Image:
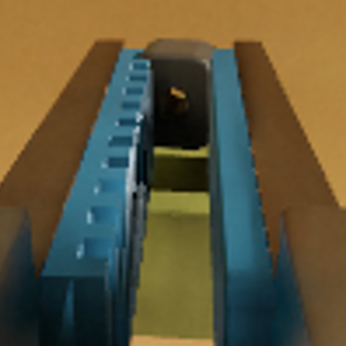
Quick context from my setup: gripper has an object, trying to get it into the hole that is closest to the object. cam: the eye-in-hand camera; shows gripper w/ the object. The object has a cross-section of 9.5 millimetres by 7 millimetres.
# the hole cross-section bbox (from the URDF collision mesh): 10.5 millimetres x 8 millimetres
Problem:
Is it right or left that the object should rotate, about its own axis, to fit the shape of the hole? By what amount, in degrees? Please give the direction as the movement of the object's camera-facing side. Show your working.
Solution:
Across its leading end, its midline runs from [143, 136] to [213, 141]
Matched to the hole, that would run from [142, 137] to [213, 139]
So it's rolled about 6° left
Answer: 6° right
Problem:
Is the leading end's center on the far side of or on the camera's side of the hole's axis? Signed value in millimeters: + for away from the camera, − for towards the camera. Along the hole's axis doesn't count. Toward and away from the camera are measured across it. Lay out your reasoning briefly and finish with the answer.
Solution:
Leading end at [178, 138], hole at [175, 173]
Gap along the axis ≈ 11.8 mm
Pushed straight in, it lands at [176, 205]
Its miss has a component of 32.1 px towards the camera
Scale that way ≈ 4.88 px/mm
Offset = 32.1 / 4.88 = 6.6 mm
Answer: -6.6
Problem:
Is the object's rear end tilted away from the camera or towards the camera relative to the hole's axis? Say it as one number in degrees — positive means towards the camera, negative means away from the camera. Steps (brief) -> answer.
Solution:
Leading end at [178, 138]
10 mm back along its center line: [177, 65]
If it were straight, that would be at [179, 73]
The difference has a component of 9.9 px away from the camera
At about 4.45 px/mm, that's 9.9 / 4.45 = 2.2 mm
Its rear end leans asin(2.2 / 10) = 13° that way, so its leading end points towards the camera
Answer: -13
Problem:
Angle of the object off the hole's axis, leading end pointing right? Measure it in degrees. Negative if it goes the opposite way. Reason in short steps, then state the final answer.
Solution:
Leading end at [178, 138]
10 mm back along its center line: [177, 65]
If it were straight, that would be at [179, 73]
The difference has a component of 1.8 px left
At about 8.18 px/mm, that's 1.8 / 8.18 = 0.2 mm
Its rear end leans asin(0.2 / 10) = 1° that way, so its leading end points right
Answer: 1
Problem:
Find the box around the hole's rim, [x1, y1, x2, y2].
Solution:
[136, 153, 211, 194]
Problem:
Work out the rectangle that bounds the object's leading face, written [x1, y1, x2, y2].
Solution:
[137, 124, 216, 153]
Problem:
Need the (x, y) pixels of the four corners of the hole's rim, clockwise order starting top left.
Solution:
[142, 153], [211, 157], [210, 194], [136, 190]
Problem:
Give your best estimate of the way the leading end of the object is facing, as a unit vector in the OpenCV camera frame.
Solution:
[0.00, 0.94, 0.33]
